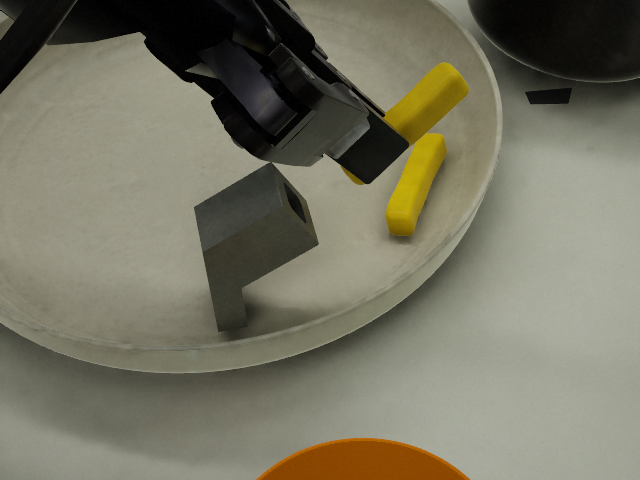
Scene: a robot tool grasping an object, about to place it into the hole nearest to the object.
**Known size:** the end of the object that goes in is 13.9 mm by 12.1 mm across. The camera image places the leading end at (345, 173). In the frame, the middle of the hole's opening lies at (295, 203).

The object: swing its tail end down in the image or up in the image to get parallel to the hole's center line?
Down

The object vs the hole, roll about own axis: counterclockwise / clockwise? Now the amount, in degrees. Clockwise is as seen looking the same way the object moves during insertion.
0°

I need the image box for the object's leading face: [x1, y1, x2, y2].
[333, 159, 357, 187]

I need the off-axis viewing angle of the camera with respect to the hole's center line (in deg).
76°

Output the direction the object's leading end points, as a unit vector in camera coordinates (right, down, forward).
[-0.74, 0.64, 0.17]

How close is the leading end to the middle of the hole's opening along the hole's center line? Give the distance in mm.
22 mm

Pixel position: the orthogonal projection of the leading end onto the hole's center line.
(345, 173)

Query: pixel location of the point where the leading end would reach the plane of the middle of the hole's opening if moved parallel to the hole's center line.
(294, 203)

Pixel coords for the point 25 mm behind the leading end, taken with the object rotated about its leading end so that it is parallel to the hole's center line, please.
(405, 139)

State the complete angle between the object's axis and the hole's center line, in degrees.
12°
